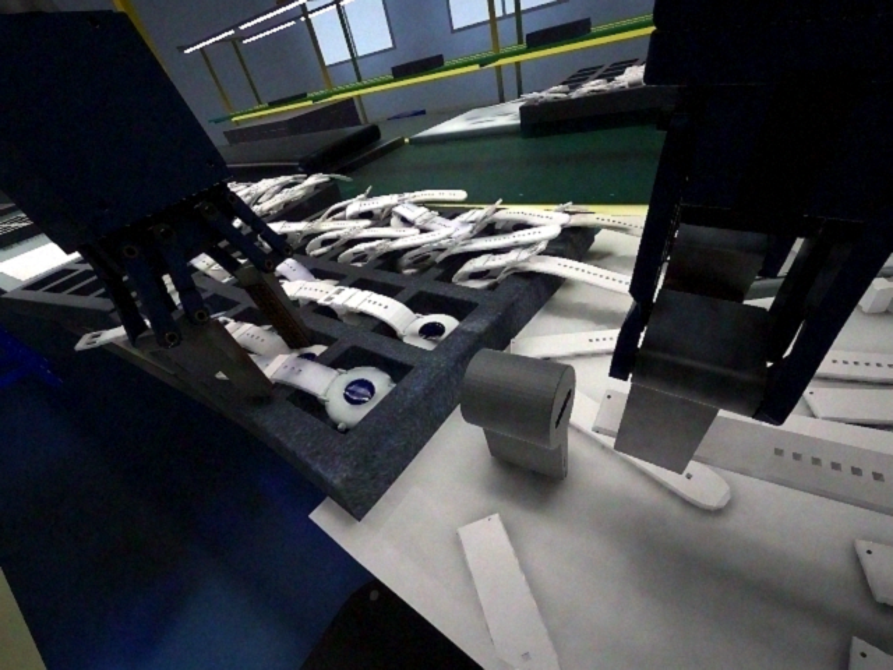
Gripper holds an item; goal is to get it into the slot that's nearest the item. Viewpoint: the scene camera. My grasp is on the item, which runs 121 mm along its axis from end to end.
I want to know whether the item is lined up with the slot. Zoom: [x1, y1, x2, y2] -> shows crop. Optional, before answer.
[413, 110, 893, 590]
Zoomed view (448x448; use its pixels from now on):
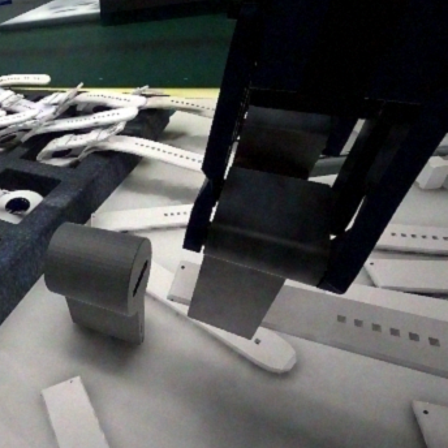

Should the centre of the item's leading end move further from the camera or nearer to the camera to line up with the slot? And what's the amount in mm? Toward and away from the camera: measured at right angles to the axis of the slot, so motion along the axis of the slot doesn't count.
Can't tell exactly from this view: somewhere between 8 mm further and 19 mm further. A closer look or another angle would help.

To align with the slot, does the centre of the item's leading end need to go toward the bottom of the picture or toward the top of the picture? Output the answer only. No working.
Down

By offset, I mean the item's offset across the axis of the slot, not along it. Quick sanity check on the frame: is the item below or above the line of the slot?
Above

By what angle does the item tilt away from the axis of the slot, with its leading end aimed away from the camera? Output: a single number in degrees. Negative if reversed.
1
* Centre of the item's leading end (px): (173, 279)
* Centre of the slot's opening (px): (140, 277)
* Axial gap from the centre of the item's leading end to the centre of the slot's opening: 16 mm
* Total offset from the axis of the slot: 11 mm
